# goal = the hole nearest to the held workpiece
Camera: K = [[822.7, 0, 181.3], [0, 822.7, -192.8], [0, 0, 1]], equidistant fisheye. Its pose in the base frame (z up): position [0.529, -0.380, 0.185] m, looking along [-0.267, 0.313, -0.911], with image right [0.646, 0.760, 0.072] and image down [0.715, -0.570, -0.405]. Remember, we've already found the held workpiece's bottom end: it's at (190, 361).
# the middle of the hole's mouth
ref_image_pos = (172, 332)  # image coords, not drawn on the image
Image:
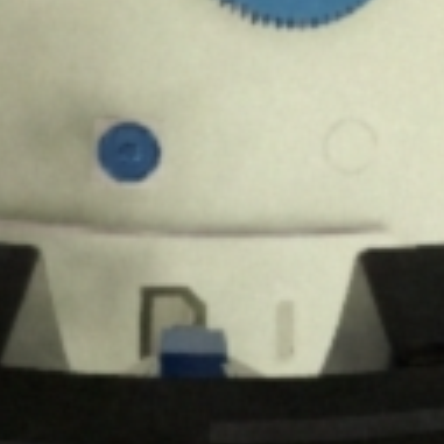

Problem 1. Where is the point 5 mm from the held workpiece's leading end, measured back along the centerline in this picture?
(190, 368)

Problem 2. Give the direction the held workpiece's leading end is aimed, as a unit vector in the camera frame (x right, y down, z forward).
[0.01, 0.34, 0.94]

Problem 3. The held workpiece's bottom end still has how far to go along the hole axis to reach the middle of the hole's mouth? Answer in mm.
Unclear when looking along the axis: roughly 16 to 38 mm. A look from the side would settle it.

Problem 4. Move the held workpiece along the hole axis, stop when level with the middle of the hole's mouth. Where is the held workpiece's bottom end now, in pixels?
(181, 336)

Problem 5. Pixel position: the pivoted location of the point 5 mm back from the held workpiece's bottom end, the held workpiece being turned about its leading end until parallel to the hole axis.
(192, 367)

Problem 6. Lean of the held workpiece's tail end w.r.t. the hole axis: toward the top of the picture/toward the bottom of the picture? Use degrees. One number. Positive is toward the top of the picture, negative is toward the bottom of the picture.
-4

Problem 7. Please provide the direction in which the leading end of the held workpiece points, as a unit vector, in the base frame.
[0.00, 0.11, -0.99]

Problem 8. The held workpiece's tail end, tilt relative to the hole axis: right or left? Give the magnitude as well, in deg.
5 degrees left

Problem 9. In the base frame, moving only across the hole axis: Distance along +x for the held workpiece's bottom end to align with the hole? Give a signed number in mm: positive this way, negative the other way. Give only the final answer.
-2.1

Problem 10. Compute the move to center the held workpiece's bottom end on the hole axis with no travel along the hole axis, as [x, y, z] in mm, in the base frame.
[-2.1, -1.0, 0.0]

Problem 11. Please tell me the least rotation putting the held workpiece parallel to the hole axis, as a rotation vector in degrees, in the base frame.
[-6, 0, 0]

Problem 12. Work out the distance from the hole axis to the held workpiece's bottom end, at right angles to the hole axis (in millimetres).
2.3
